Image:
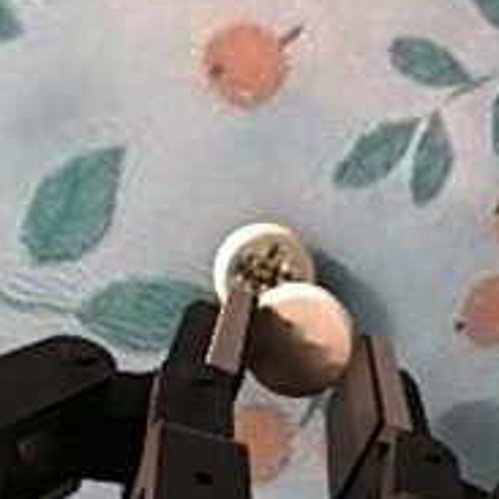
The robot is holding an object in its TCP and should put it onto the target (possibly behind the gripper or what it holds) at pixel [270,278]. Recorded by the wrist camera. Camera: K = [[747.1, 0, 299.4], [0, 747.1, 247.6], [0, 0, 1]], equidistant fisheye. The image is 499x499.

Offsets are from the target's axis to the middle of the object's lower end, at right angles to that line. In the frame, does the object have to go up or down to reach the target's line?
It has to go up in the frame.

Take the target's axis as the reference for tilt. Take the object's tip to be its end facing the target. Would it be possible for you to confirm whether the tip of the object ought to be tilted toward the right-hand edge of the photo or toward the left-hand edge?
It ought to be tilted toward the left-hand edge.

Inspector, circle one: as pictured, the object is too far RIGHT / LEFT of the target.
Right

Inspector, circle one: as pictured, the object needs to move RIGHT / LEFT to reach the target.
Left

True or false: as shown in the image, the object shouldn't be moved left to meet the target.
False
